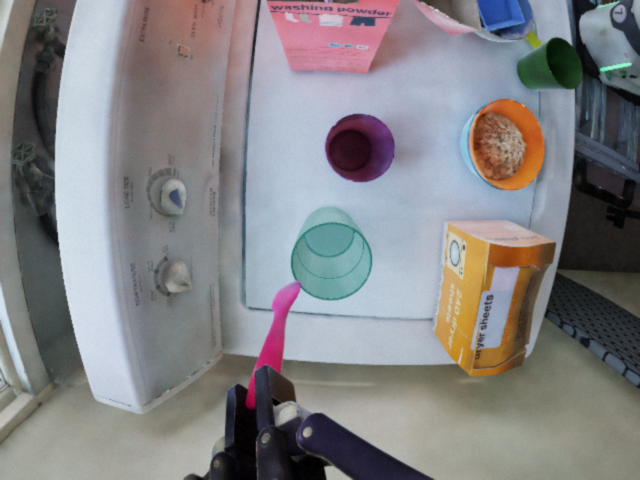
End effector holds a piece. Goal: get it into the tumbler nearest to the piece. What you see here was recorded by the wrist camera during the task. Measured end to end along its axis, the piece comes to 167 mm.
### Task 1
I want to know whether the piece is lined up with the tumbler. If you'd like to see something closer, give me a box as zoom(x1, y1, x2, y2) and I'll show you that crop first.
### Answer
zoom(160, 160, 390, 390)
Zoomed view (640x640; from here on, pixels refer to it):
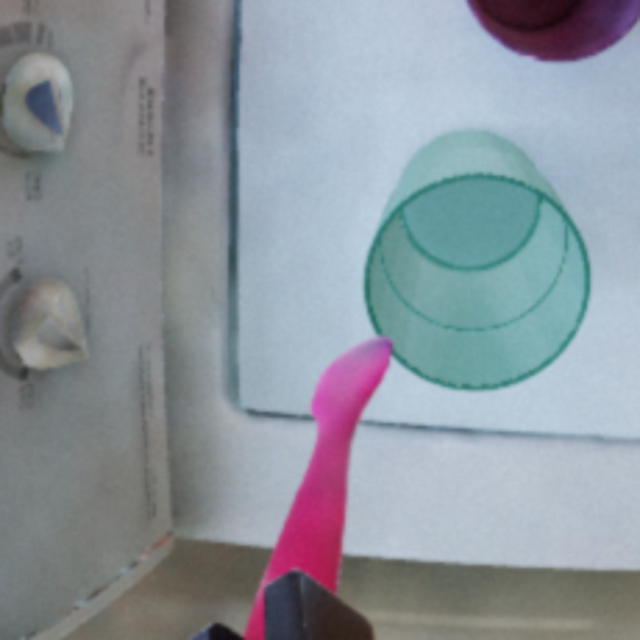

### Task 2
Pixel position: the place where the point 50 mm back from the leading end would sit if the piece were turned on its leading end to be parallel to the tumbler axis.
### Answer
(341, 408)

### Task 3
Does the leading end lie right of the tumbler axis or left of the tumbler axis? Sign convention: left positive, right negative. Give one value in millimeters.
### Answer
36.5

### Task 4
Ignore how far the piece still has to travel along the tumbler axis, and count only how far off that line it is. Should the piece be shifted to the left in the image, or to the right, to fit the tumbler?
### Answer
It should be shifted to the right.

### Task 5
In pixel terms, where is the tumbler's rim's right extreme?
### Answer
(584, 299)

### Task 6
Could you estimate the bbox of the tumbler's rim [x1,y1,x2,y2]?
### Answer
[369, 179, 584, 386]

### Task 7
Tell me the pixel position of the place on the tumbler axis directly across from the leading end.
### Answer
(478, 296)

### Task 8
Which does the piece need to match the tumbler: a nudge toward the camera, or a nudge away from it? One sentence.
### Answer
It needs a nudge toward the camera.

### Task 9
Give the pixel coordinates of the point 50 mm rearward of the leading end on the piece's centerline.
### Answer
(342, 407)

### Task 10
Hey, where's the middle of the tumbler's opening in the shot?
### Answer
(477, 286)

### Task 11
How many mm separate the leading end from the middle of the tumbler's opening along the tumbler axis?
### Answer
Unclear at this size: about 0 to 31 mm. A closer look would settle it.

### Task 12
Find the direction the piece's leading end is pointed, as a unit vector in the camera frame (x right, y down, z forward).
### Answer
[0.00, -0.21, 0.98]

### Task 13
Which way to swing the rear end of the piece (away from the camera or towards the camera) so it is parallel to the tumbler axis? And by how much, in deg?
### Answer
0°

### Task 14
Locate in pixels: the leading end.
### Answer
(359, 347)

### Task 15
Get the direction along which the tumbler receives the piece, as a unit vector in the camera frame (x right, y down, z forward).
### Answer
[0.01, -0.22, 0.98]

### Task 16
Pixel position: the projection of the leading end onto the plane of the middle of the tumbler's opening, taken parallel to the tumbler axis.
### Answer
(362, 335)
